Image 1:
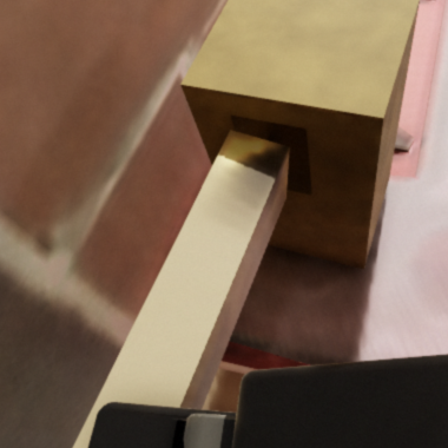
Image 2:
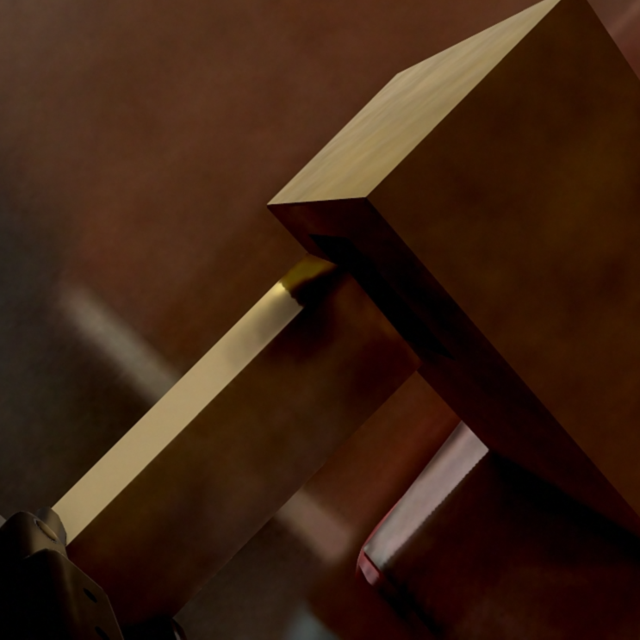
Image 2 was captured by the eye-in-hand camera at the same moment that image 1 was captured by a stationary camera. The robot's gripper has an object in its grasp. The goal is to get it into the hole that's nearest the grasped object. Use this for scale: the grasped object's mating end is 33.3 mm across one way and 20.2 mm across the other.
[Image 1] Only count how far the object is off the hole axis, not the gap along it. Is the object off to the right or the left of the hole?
It's off to the left.
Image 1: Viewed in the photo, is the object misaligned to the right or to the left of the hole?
Left
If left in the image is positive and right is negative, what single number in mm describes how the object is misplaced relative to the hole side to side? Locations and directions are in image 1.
+3.3 mm
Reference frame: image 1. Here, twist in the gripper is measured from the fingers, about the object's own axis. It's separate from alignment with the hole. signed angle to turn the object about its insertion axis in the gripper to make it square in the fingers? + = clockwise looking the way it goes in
-17°
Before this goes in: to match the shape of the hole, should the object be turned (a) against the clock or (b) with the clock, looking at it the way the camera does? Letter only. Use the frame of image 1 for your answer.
a
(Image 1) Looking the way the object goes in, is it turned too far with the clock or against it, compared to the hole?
With it
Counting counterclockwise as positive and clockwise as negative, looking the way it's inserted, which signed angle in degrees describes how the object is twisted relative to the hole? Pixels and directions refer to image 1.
-7°
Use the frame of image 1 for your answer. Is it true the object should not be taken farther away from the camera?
Yes
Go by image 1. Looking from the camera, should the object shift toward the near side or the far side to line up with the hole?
Near side
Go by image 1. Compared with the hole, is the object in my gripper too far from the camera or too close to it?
It's too far from the camera.
